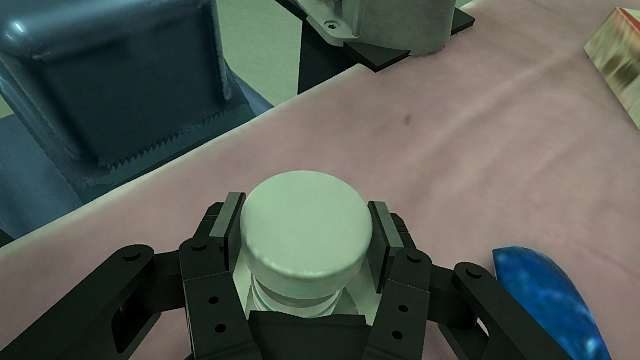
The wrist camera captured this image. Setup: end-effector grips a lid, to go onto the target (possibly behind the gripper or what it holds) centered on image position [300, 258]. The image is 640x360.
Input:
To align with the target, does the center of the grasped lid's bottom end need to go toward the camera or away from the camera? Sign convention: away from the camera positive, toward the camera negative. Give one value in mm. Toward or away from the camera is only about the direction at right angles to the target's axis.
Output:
-4.3

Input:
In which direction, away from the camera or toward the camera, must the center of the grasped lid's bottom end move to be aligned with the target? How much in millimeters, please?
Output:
Toward, 4.3 mm

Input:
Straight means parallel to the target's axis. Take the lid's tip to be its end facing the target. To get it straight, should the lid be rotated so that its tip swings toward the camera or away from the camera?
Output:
Away from the camera

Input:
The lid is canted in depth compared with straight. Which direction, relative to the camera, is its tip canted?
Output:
Toward the camera

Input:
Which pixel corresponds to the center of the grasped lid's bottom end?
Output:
(304, 241)

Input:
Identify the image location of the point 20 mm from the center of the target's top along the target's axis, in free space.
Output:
(303, 239)

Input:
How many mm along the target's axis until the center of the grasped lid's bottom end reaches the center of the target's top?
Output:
9.6 mm

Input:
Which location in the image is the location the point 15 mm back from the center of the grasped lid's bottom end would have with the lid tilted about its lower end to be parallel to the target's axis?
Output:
(306, 225)

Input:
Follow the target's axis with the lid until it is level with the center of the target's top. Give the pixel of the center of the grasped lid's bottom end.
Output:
(302, 250)
